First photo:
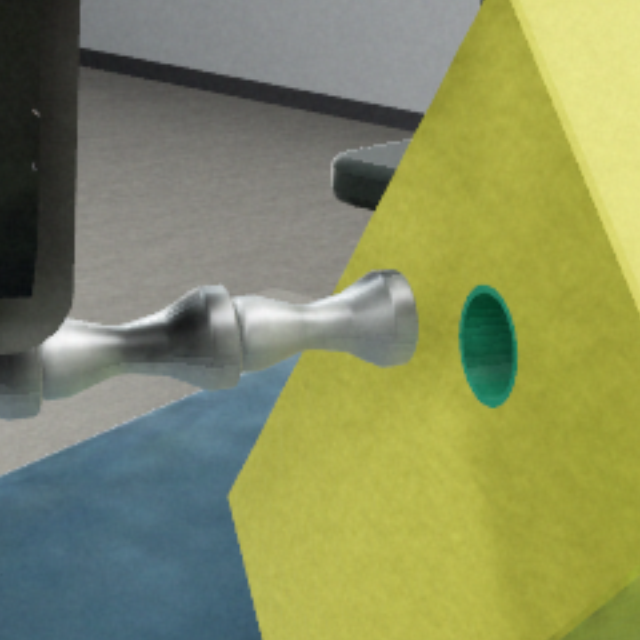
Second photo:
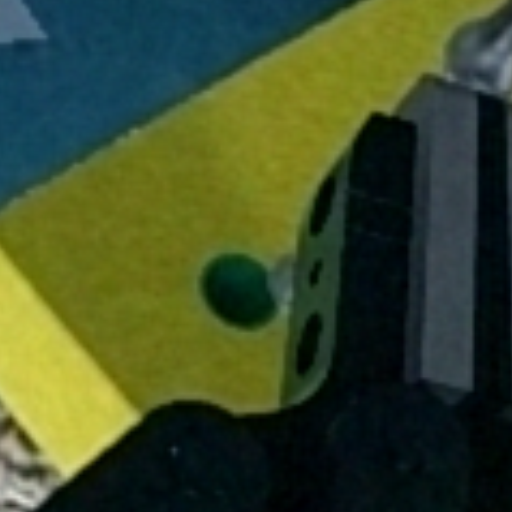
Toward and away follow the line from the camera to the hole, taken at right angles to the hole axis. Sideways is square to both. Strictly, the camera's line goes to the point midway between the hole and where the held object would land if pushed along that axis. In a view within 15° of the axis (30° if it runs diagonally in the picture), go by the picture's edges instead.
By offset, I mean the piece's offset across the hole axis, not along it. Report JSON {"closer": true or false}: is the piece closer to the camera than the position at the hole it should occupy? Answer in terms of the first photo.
{"closer": false}

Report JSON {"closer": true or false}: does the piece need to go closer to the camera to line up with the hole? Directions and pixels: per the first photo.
{"closer": true}

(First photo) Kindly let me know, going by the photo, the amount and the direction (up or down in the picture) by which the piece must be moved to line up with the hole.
Down, 3.8 mm

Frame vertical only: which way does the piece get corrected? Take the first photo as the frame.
Toward the bottom
